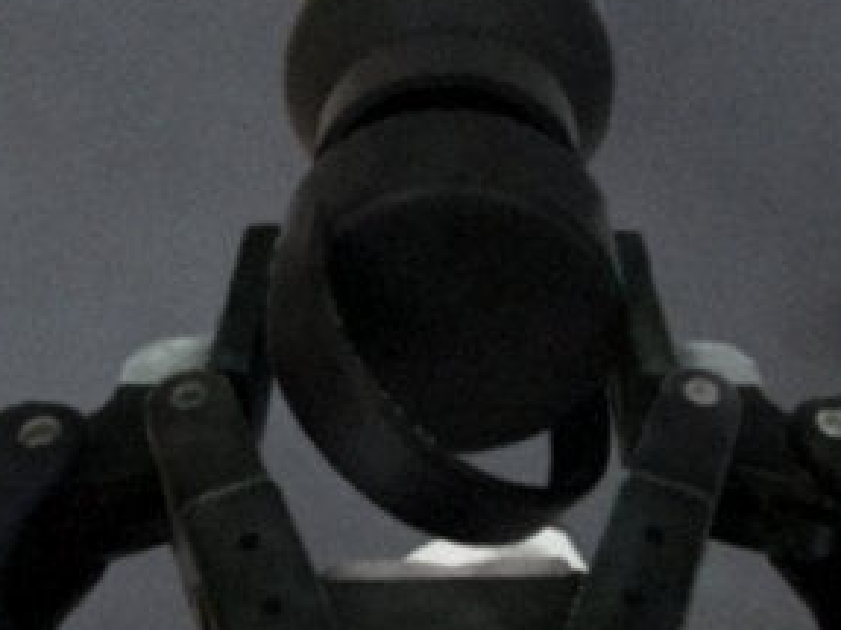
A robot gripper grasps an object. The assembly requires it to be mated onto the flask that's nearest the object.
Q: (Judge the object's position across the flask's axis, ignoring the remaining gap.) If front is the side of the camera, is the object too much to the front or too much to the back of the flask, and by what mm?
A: Too much to the back, 3 mm.
